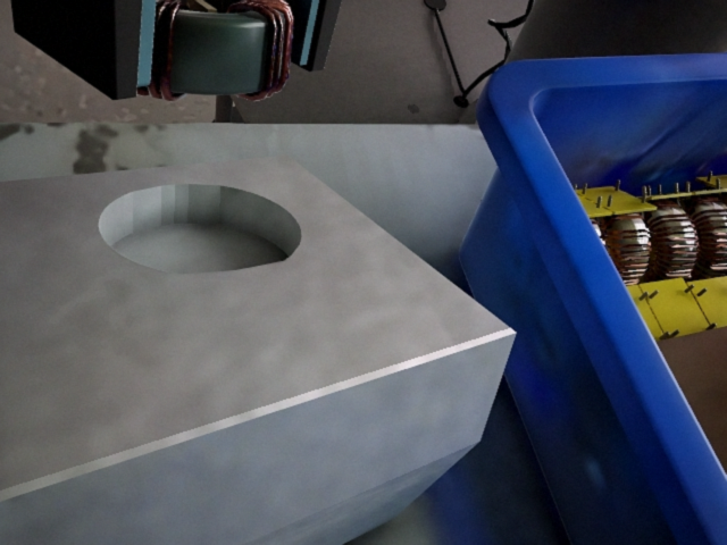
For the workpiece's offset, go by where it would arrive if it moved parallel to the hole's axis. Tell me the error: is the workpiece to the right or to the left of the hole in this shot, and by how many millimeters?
To the left, 3.6 millimeters
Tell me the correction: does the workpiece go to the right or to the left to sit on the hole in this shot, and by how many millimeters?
To the right, 3.6 millimeters
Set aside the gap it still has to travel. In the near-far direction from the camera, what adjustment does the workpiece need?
Move it nearer the camera.
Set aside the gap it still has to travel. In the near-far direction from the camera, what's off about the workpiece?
It's too far from the camera.
